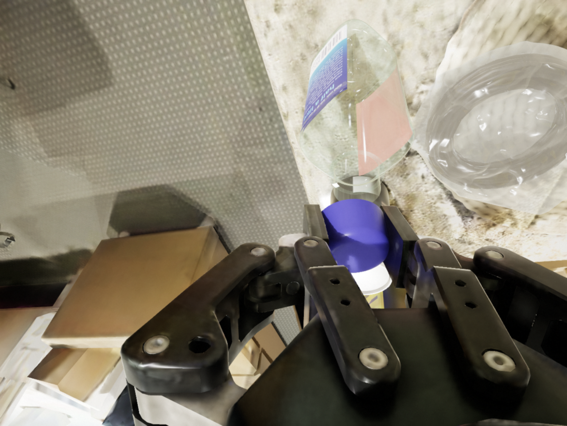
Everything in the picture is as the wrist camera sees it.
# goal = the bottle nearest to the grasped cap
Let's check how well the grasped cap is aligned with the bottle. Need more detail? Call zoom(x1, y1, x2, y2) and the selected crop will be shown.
zoom(220, 80, 430, 290)
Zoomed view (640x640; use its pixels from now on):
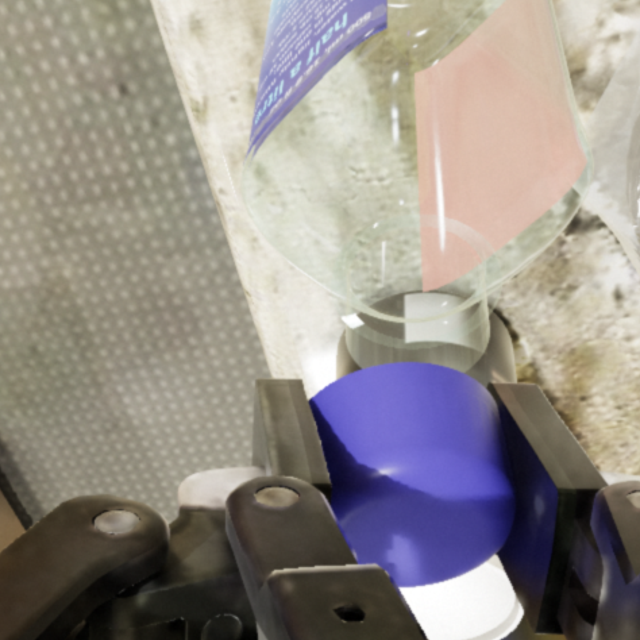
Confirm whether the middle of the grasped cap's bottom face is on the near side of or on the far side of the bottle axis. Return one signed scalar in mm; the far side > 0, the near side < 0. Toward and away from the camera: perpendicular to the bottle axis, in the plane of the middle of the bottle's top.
-10.4
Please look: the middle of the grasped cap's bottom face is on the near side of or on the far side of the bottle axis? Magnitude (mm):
10.4 mm to the near side
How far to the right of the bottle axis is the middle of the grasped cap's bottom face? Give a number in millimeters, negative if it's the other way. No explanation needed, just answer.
-3.9
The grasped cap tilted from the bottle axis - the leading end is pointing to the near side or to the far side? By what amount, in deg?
3° to the near side
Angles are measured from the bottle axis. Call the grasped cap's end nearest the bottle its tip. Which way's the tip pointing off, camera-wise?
Toward the camera.
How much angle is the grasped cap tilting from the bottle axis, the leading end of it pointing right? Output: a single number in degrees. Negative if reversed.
-6
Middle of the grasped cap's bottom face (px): (394, 432)
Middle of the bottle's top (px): (416, 335)
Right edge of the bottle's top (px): (490, 333)
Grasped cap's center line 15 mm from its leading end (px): (407, 511)
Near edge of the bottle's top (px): (416, 279)
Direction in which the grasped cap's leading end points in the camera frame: [0.00, -0.74, 0.67]
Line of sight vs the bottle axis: 42°
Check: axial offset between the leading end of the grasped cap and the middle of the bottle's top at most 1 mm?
No
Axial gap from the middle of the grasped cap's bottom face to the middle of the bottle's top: 33.5 mm
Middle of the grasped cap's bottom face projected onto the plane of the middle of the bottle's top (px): (393, 291)
